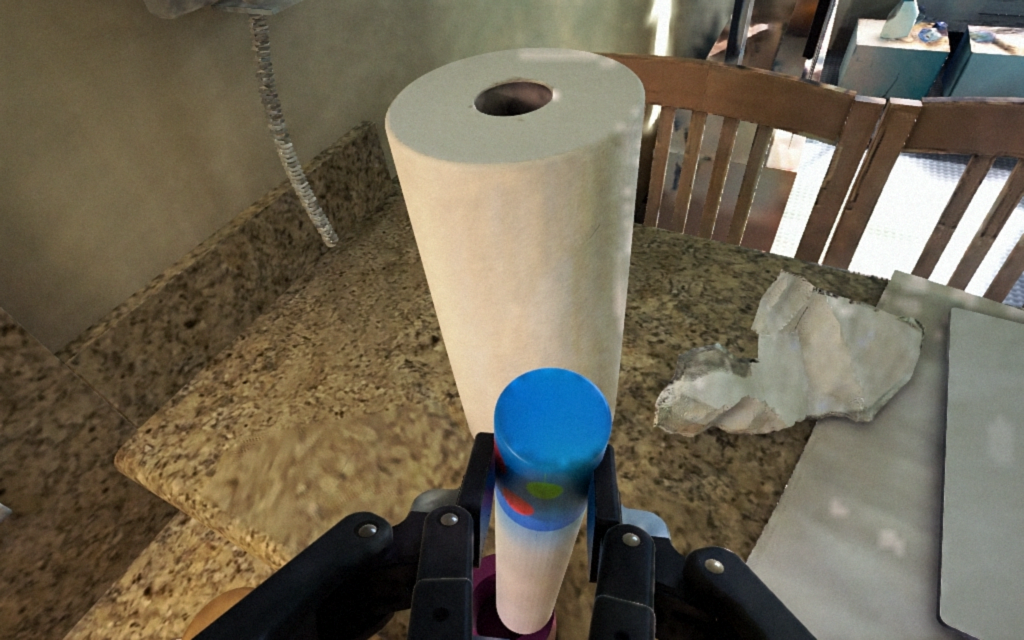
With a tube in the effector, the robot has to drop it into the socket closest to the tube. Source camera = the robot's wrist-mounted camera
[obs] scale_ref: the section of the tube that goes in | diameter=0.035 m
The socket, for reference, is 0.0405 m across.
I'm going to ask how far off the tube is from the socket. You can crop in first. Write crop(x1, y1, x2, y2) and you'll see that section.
crop(440, 470, 610, 640)
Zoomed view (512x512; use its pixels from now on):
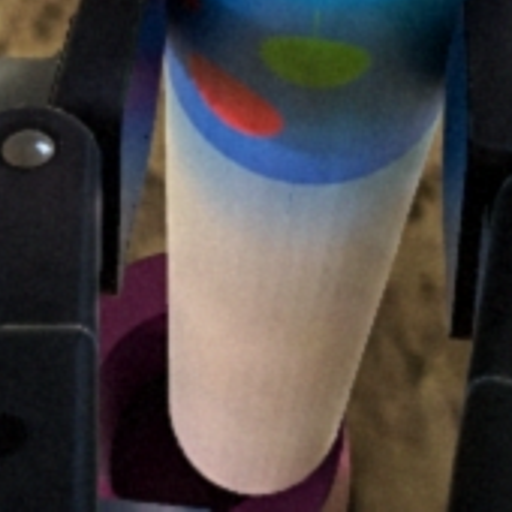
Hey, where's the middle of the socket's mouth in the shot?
(185, 411)
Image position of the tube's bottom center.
(255, 397)
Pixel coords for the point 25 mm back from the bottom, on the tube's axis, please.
(258, 365)
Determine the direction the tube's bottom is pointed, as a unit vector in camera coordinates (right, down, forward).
[0.00, 0.65, 0.76]
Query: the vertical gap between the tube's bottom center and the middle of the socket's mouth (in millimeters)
8.2
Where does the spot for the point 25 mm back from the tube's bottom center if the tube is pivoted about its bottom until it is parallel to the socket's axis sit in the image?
(246, 358)
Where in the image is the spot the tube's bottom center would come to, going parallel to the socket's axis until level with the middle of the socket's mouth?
(258, 410)
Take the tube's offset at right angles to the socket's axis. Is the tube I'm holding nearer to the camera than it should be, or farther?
It's nearer than it should be.
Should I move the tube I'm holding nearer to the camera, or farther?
I should move it farther.
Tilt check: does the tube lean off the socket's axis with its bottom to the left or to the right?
Left
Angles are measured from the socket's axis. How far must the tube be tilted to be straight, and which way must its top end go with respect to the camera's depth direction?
4 degrees, top end away from the camera
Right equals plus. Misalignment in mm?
14.2 mm
